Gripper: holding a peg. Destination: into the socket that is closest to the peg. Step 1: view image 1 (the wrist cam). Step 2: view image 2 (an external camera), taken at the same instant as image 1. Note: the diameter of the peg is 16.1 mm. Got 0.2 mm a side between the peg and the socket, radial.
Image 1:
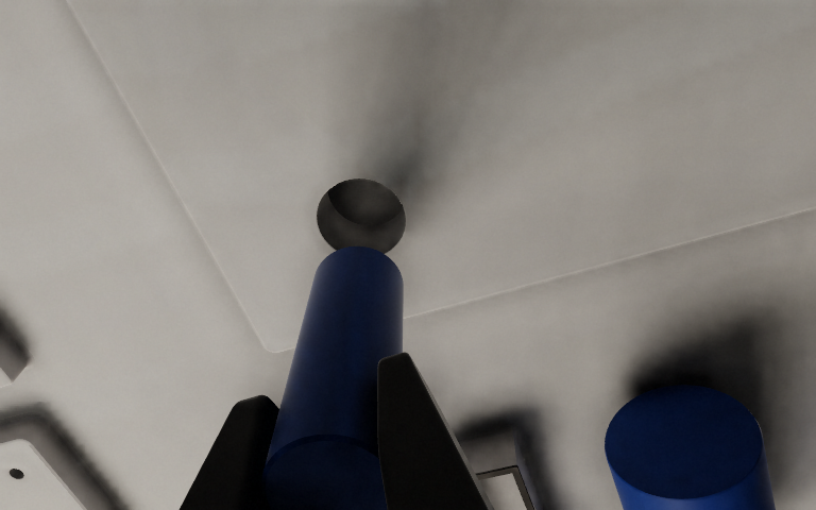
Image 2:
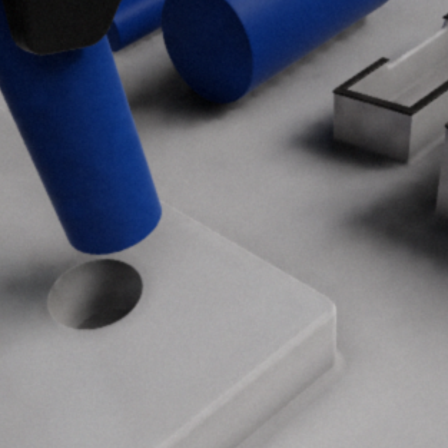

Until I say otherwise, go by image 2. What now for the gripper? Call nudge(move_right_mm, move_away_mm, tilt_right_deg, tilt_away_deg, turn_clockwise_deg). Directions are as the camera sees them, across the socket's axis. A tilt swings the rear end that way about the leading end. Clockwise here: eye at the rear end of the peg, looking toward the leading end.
nudge(-6.7, -1.2, 4, -2, 0)
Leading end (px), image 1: (358, 285)
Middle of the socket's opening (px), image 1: (361, 220)
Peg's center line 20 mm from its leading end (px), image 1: (350, 348)
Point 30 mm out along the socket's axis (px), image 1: (341, 310)
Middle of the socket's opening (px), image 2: (94, 292)
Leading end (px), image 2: (114, 222)
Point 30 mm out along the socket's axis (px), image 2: (46, 150)
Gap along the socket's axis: 12.5 mm
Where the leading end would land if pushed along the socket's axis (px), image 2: (129, 276)
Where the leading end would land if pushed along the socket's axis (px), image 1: (365, 251)
